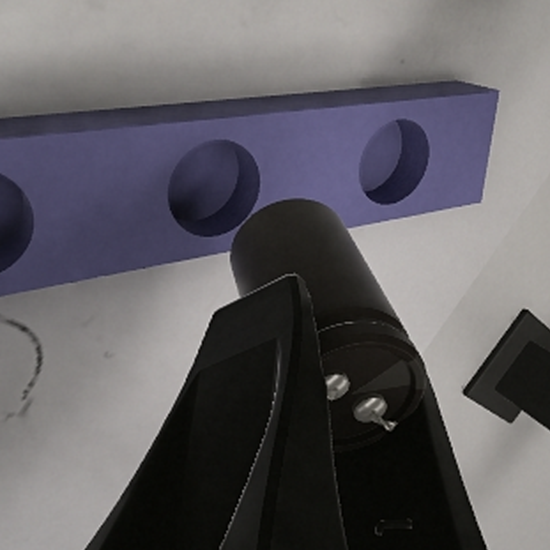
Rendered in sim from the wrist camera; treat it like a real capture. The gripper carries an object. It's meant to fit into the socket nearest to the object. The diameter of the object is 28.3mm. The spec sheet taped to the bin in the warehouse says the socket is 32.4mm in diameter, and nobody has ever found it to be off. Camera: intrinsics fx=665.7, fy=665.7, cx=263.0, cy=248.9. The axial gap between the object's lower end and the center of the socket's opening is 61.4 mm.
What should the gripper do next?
Swing the object's tail end 17 degrees right and 9 degrees up in the image, pivoting on its leading end. Shift the object 9.1 mm right and 5.9 mm down in the image. Then slide it straight in.
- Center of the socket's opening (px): [215, 189]
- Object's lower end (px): [288, 248]
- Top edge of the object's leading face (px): [291, 195]
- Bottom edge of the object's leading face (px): [285, 296]
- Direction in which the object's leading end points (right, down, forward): [-0.20, -0.54, 0.82]
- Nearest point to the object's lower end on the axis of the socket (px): [320, 262]
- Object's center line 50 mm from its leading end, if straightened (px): [432, 352]
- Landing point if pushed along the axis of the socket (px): [188, 176]
